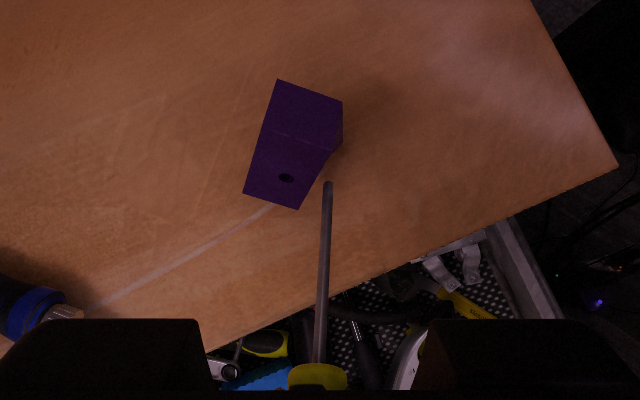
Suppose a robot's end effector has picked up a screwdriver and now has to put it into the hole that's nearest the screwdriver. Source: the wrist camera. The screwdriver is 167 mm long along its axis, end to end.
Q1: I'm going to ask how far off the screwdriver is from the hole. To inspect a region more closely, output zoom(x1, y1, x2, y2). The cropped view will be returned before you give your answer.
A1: zoom(280, 100, 430, 250)
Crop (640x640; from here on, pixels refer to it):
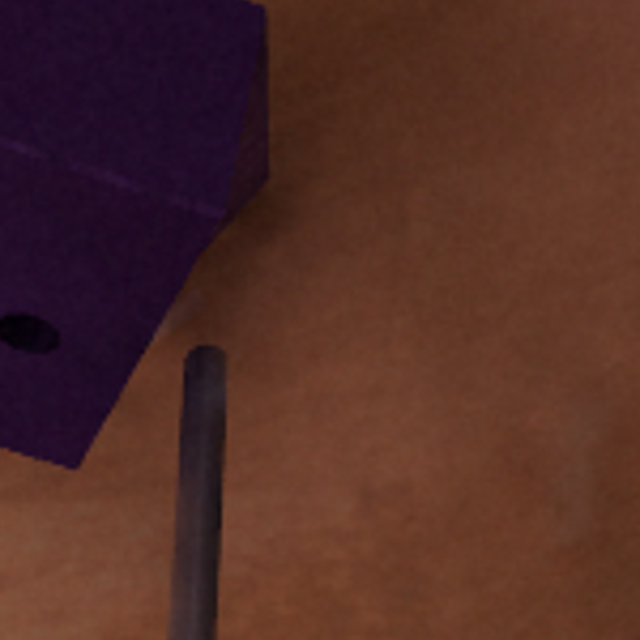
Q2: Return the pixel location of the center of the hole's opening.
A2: [27, 333]
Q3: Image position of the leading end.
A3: [207, 353]
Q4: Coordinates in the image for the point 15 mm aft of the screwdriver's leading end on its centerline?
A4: [201, 476]
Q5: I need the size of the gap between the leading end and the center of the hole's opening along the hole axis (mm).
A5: 1.6
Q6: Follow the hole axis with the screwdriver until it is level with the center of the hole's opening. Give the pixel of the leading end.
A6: [209, 341]
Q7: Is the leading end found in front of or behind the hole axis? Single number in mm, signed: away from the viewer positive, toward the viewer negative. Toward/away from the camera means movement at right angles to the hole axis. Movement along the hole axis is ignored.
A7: -6.5
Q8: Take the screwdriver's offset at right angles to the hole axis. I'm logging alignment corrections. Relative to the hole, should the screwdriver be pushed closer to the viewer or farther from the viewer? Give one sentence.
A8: It should be pushed farther from the viewer.
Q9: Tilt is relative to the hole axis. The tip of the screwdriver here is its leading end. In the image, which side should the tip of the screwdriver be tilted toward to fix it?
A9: Right
